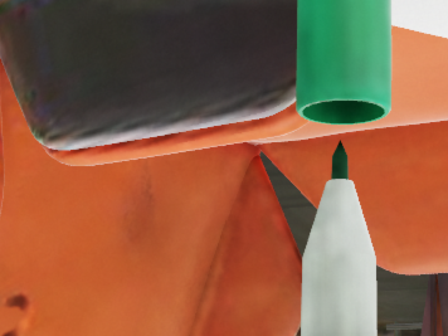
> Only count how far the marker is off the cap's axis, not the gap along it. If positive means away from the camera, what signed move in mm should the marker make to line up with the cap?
-2 mm

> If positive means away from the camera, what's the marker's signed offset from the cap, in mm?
+2 mm
